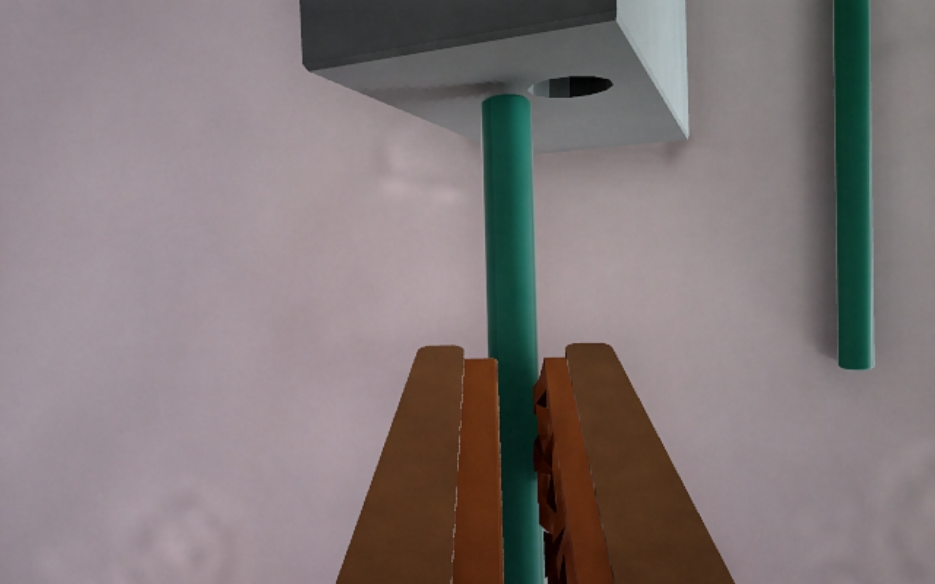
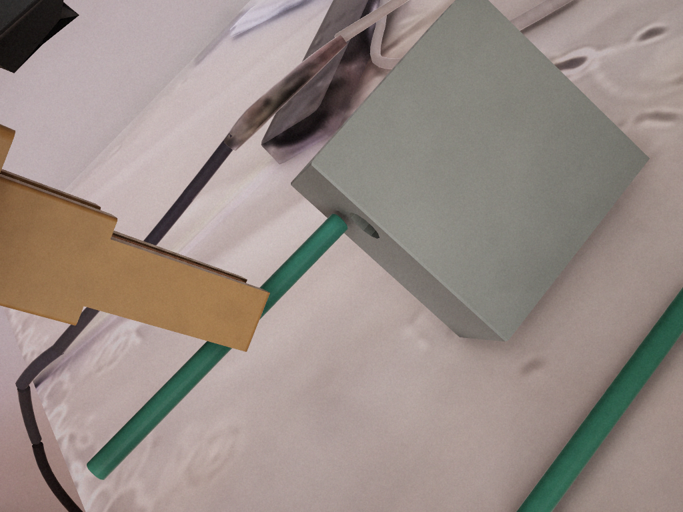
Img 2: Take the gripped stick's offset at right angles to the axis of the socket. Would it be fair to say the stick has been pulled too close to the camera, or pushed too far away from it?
pushed
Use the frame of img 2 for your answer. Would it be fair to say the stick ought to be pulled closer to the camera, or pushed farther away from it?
pulled
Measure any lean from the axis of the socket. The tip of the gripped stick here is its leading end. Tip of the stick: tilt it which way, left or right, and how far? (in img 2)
3.3° to the left
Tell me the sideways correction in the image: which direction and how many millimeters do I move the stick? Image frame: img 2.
Right, 4.7 mm
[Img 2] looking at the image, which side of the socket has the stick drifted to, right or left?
left
